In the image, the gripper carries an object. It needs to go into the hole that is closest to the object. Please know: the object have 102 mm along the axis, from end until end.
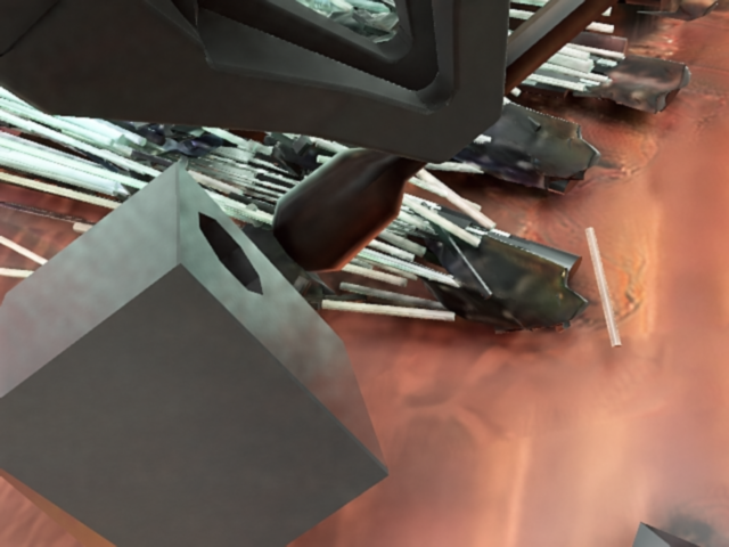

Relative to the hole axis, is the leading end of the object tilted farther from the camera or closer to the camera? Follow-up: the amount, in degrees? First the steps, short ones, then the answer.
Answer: If it were straight, the object would be seen about 80° from end-on
It's seen about 76° from end-on
Its back end leans 80 - 76 = 4° closer to the camera, so its leading end points farther from the camera
Answer: farther, 4°
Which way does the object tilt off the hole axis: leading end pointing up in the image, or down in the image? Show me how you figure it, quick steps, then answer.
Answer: Leading end at [293, 248]
50 mm back along its center line: [500, 71]
If it were straight, that would be at [509, 88]
The difference has a component of 19.2 px up in the image
At about 5.56 px/mm, that's 19.2 / 5.56 = 3.5 mm
Its back end leans asin(3.5 / 50) = 4° that way, so its leading end points down in the image
Answer: down
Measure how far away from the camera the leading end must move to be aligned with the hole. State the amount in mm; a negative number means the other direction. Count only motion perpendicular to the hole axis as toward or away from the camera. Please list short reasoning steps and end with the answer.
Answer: Leading end at [293, 248], hole at [231, 253]
Gap along the axis ≈ 11.4 mm
Pushed straight in, it lands at [246, 283]
Its miss has a component of 6.0 px closer to the camera
Scale that way ≈ 1.25 px/mm
Offset = 6.0 / 1.25 = 4.8 mm
Answer: 4.8
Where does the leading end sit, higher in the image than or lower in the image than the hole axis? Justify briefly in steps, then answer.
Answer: Leading end at [293, 248], hole at [231, 253]
Gap along the axis ≈ 11.4 mm
Pushed straight in, it lands at [246, 283]
Its miss has a component of 33.0 px down in the image
Scale that way ≈ 5.15 px/mm
Offset = 33.0 / 5.15 = 6.4 mm
Answer: lower
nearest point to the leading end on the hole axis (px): [276, 219]
